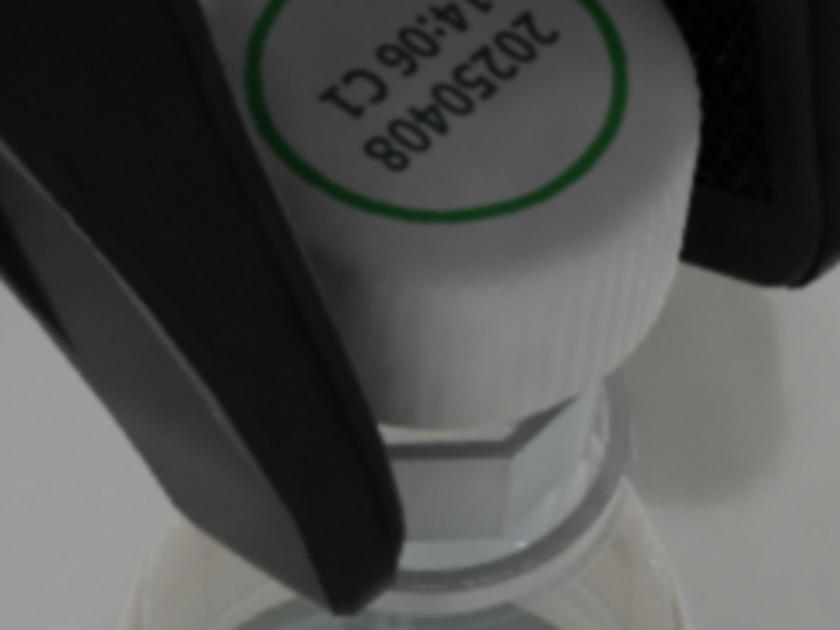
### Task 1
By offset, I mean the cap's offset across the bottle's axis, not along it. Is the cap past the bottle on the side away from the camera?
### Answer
No
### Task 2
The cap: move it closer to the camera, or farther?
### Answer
Farther
